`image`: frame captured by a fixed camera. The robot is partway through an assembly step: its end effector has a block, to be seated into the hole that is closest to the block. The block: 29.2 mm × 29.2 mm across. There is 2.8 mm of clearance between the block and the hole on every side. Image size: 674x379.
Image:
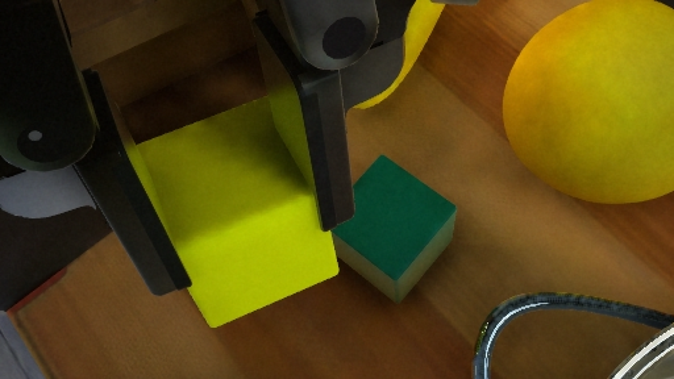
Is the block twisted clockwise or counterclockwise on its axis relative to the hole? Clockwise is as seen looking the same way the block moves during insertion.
Clockwise
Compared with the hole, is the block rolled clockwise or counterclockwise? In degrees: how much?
Clockwise, 5°
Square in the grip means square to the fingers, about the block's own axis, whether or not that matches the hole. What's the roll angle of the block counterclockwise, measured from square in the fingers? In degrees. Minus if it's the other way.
1
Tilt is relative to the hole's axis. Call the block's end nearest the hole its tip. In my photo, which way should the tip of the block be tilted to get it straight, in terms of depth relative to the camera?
Toward the camera
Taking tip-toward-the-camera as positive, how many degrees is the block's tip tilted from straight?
-13 degrees
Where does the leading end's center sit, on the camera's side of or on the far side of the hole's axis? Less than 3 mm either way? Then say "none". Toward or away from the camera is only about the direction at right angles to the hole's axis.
Far side
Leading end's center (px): [220, 164]
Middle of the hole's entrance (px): [192, 90]
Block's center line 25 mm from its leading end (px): [256, 249]
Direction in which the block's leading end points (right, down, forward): [-0.39, -0.69, 0.61]
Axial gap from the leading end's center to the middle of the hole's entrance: 7 mm
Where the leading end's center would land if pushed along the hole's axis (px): [209, 141]
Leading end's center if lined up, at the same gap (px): [203, 115]
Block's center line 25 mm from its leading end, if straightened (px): [265, 261]
